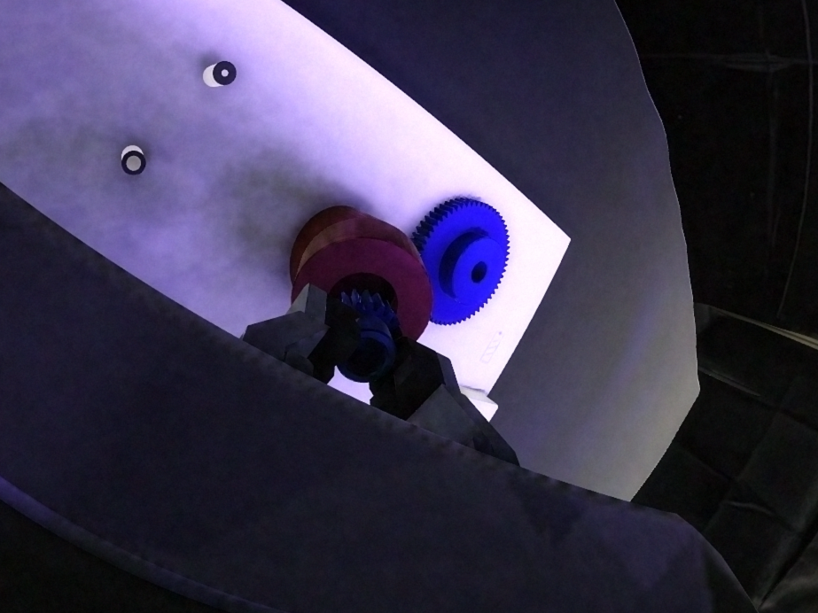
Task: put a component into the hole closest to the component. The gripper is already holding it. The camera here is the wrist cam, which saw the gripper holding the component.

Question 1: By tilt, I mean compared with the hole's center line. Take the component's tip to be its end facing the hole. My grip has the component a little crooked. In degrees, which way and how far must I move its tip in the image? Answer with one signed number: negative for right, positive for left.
-5.8°
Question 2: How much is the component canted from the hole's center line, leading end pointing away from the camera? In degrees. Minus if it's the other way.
4.1
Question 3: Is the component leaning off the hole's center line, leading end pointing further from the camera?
Yes
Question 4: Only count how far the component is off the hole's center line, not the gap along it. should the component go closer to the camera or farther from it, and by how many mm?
farther from the camera, 3.4 mm
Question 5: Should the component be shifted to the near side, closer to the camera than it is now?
No
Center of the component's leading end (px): (357,324)
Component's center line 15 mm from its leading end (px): (363,347)
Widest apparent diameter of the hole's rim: 72 px
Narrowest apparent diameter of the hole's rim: 64 px
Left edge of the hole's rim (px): (326,306)
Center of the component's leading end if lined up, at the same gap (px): (363,334)
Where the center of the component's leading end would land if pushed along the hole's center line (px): (357,296)
